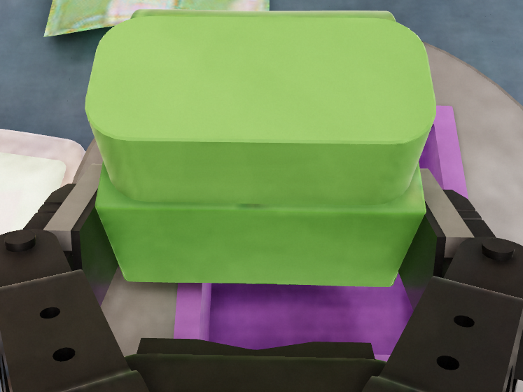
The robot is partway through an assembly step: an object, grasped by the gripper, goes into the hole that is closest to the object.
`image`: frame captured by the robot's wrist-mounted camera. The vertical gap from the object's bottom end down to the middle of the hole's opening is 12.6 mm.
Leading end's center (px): (260, 170)
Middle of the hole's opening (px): (327, 226)
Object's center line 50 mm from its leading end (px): (260, 42)
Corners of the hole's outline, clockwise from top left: (211, 120), (434, 123), (469, 356), (198, 350)
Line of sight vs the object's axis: 31.5 degrees
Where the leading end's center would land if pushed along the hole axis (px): (259, 190)
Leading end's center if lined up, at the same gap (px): (332, 208)

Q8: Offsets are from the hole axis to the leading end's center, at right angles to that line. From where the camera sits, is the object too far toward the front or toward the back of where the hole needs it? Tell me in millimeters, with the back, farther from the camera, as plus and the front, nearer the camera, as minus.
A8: +7.8 mm

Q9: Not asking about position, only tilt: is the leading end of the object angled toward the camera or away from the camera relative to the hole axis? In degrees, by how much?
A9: Toward, 4.6 degrees

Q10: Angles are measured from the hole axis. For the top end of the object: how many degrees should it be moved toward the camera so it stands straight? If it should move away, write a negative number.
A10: +4.6°

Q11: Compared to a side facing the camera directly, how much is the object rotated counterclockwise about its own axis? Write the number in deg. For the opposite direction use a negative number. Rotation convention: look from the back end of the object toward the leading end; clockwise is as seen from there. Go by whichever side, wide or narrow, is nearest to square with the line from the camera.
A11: -0.7

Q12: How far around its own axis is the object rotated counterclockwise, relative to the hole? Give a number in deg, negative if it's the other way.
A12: -0.3

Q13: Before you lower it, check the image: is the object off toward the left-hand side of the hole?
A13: Yes

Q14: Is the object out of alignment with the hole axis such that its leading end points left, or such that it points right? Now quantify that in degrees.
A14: Right, 1.3 degrees

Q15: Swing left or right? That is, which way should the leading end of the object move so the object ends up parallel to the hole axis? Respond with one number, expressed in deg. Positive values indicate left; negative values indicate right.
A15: +1.3
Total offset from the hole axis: 21.5 mm
